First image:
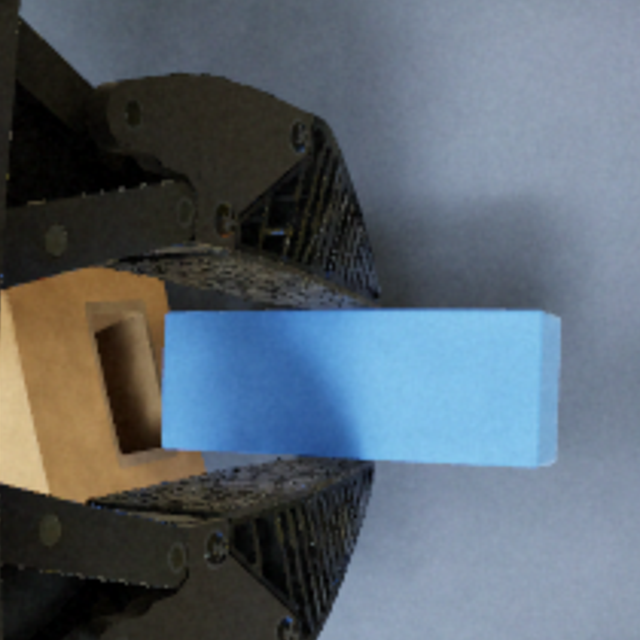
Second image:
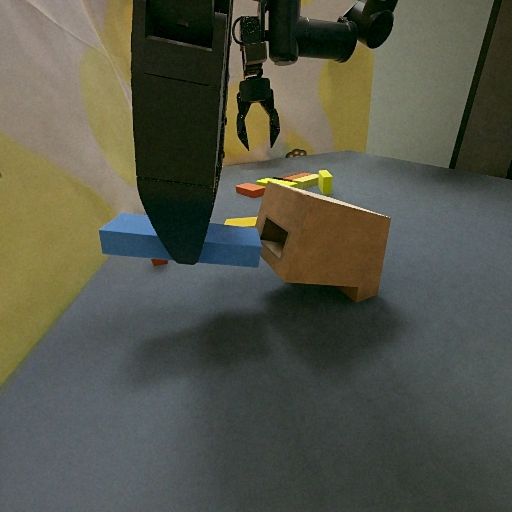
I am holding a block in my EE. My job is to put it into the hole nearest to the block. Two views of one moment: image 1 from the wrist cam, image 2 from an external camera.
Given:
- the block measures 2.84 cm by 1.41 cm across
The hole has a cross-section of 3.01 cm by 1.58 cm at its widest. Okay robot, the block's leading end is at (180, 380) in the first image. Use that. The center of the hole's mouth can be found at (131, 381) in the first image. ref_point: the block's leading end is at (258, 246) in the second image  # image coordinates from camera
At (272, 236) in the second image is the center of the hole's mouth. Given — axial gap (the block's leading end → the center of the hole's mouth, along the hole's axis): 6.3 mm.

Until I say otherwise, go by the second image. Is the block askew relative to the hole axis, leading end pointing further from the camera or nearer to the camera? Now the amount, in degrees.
nearer, 17°

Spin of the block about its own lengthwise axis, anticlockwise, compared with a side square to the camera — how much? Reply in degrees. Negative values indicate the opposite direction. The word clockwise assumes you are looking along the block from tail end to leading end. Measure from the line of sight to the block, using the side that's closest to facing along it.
-25

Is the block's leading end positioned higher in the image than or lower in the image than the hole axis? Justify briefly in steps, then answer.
Leading end at (258, 246), hole at (272, 236)
Gap along the axis ≈ 6.3 mm
Pushed straight in, it lands at (266, 248)
Its miss has a component of 12.4 px toward the bottom of the picture
Scale that way ≈ 1.63 px/mm
Offset = 12.4 / 1.63 = 7.6 mm
Final answer: lower

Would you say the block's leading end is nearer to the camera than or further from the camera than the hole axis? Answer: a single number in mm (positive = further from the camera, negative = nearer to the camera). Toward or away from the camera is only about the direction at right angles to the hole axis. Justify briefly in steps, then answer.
The second image: leading end at (258, 246), hole at (272, 236)
The first image: leading end at (180, 380), hole at (131, 381)
Let g be the gap along the axis, d the offset away from the second image's camera, and s the offset downward in the second image
s ≈ 7.6 mm
In the second image it looks 7.8 mm out along the axis: 0.87 g + 0.49 d - 0.01 s = 7.8
In the first image it looks 3.9 mm across the axis (down is positive): 0.99 d - 0.13 s = 3.9
Solving: g = 6.3 mm, d = 4.9 mm
Final answer: 4.9

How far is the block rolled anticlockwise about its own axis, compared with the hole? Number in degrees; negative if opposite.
-5

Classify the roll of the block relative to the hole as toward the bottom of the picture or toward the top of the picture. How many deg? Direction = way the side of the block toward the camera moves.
down, 5°

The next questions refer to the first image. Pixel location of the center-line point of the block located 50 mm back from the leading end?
(385, 385)

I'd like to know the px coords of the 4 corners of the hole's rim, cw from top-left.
(90, 314), (142, 311), (172, 444), (121, 455)

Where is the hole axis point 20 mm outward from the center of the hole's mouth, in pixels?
(194, 356)

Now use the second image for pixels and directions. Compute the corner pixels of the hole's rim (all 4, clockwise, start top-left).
(266, 217), (288, 232), (279, 258), (259, 239)

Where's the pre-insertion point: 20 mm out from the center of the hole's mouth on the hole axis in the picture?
(242, 231)

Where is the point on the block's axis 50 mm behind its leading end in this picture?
(173, 238)

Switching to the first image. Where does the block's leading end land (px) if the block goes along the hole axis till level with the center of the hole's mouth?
(161, 388)

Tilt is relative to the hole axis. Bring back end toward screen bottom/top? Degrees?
Toward screen top, 17°
